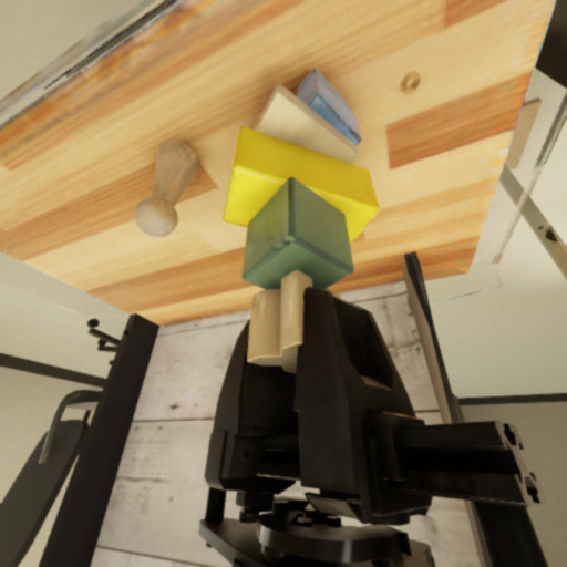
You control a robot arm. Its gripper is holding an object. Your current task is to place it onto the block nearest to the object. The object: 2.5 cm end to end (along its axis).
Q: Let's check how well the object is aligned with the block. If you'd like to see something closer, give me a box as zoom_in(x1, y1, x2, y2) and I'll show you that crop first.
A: zoom_in(210, 150, 440, 380)
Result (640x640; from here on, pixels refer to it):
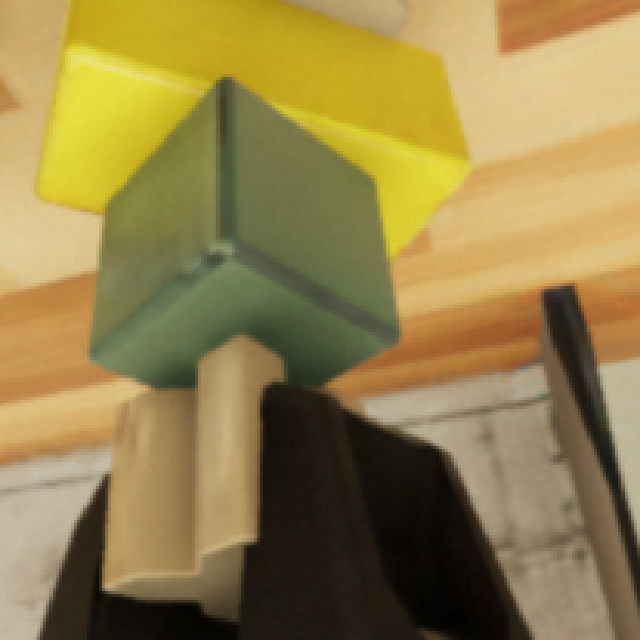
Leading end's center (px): [239, 406]
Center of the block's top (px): [240, 354]
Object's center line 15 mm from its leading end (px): [242, 510]
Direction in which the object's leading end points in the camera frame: [0.00, -0.84, 0.54]
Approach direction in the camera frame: [0.01, -0.84, 0.54]
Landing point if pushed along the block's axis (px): [238, 390]
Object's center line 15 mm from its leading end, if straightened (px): [241, 510]
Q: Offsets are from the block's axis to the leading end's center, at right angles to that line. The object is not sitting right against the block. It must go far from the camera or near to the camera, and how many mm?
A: Near to the camera, by 8.9 mm.
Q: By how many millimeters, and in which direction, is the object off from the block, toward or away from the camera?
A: 8.9 mm away from the camera
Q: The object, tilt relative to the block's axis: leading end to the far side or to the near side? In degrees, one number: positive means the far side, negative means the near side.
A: 0
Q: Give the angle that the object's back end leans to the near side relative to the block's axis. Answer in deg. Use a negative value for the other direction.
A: 0
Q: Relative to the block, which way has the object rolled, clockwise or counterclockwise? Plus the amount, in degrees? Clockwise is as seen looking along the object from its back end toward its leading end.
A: Clockwise, 6°
